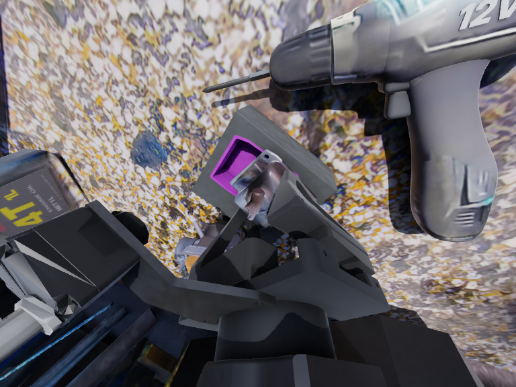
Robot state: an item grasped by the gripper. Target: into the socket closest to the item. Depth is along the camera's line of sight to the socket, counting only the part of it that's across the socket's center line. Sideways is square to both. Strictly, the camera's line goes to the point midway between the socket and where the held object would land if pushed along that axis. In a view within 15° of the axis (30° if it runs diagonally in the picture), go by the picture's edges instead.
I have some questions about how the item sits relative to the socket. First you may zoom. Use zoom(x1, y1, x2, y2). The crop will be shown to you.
zoom(150, 30, 390, 270)
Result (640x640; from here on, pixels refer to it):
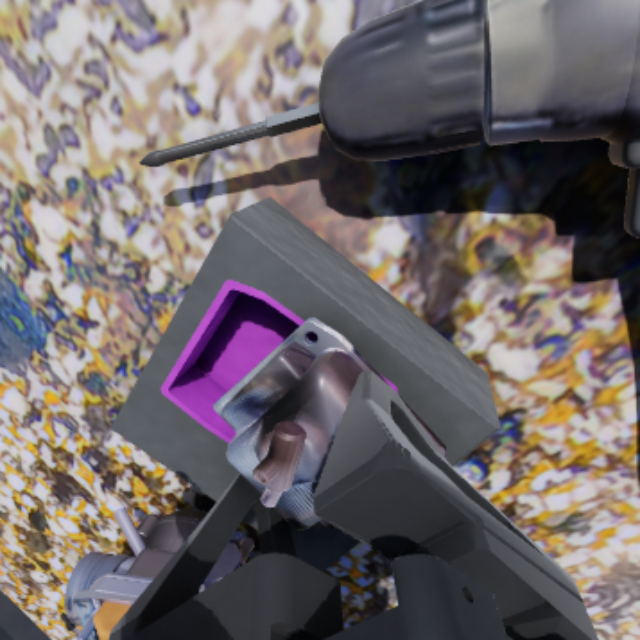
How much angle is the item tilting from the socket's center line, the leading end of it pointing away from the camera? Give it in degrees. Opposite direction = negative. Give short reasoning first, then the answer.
If it were straight, the item would be seen about 32° from end-on
It's seen about 29° from end-on
Its back end leans 32 - 29 = 3° towards the camera, so its leading end points away from the camera
Final answer: +3
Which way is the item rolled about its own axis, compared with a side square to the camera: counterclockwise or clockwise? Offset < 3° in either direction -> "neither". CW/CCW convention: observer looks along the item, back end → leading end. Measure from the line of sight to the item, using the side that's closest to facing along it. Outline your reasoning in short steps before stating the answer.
Across its leading end, its midline runs from [266, 357] to [385, 491]
Square to the camera, that would run from [246, 385] to [410, 467]
So it's rolled about 24° clockwise
Final answer: clockwise
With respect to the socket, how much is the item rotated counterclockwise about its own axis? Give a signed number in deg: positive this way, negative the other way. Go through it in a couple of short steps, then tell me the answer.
Across its leading end, its midline runs from [266, 357] to [385, 491]
Matched to the socket, that would run from [256, 368] to [397, 482]
So it's rolled about 10° clockwise
Final answer: -10
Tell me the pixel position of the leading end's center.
[327, 426]
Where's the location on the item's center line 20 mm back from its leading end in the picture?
[314, 452]
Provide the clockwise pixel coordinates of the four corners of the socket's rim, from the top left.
[239, 274], [394, 393], [299, 488], [165, 393]
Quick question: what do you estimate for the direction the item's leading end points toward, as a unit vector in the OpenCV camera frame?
[0.29, -0.45, 0.84]
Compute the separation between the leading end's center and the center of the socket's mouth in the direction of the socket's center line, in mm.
9.1
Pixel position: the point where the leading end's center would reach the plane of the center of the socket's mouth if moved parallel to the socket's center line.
[331, 414]
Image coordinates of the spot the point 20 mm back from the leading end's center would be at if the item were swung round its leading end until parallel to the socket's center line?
[317, 456]
